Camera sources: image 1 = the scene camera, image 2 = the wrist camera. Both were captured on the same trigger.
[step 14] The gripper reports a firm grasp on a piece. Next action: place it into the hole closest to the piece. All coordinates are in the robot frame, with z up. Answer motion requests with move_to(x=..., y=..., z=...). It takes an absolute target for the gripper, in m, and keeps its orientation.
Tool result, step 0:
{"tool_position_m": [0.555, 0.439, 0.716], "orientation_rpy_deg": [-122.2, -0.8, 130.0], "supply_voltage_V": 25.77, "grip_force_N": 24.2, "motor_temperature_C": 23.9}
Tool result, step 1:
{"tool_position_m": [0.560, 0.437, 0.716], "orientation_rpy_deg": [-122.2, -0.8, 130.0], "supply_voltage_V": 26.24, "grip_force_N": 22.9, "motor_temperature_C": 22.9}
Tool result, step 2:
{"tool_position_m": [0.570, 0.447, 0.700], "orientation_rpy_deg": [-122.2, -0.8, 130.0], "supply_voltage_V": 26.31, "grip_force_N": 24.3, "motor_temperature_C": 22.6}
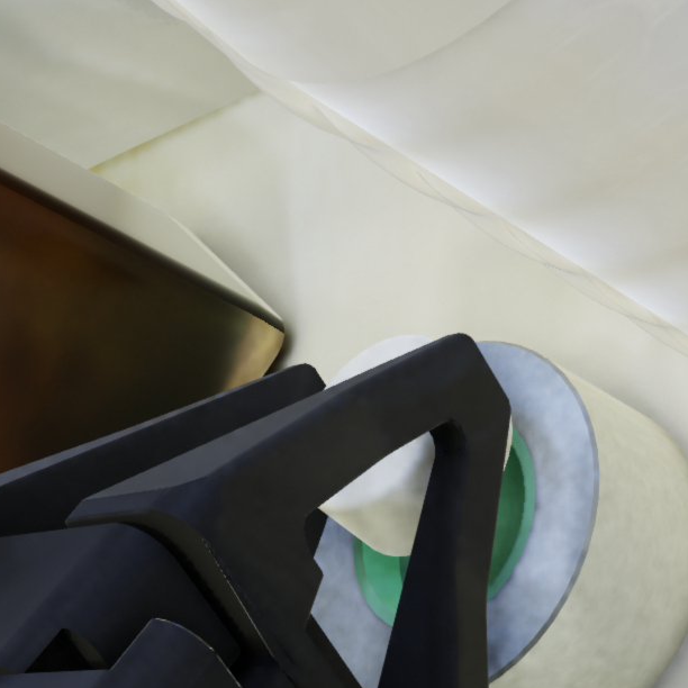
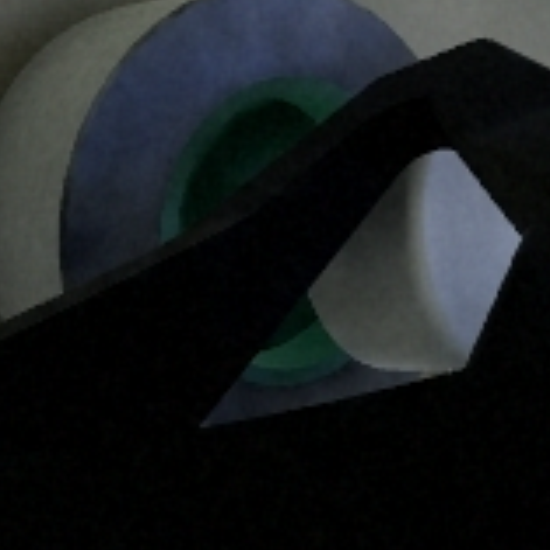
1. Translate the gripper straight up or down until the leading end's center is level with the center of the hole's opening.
move_to(x=0.570, y=0.447, z=0.692)

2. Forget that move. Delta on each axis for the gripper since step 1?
[0.010, 0.010, -0.016]

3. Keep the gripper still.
move_to(x=0.570, y=0.447, z=0.700)
